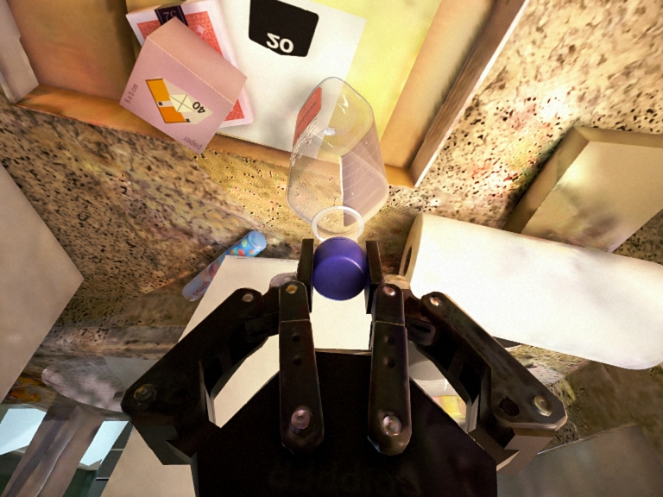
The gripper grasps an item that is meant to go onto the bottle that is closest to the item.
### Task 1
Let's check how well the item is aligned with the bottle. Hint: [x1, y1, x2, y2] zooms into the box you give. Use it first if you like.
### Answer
[270, 200, 370, 300]
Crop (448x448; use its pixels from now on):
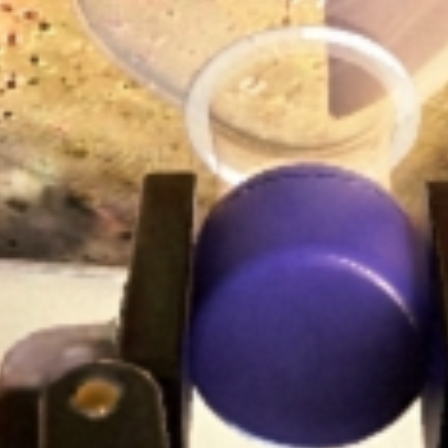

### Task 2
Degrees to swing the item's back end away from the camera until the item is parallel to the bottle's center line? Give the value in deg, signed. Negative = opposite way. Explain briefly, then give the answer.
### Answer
If it were straight, the item would be seen about 50° from end-on
It's seen about 31° from end-on
Its back end leans 50 - 31 = 19° nearer to the camera, so its leading end points further from the camera
Answer: 19

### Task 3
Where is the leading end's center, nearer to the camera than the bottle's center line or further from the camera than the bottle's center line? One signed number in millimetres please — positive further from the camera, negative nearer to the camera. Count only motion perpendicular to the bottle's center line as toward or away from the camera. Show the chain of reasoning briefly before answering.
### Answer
Leading end at (307, 261), bottle at (304, 216)
Gap along the axis ≈ 8.3 mm
Pushed straight on, it lands at (306, 212)
Its miss has a component of 4.3 px nearer to the camera
Scale that way ≈ 5.06 px/mm
Offset = 4.3 / 5.06 = 0.8 mm
Answer: -0.8
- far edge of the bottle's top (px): (306, 272)
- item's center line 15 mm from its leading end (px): (309, 326)
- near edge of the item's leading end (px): (305, 158)
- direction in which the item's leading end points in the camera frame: [0.01, -0.49, 0.87]
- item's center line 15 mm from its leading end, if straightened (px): (310, 356)
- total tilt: 19°
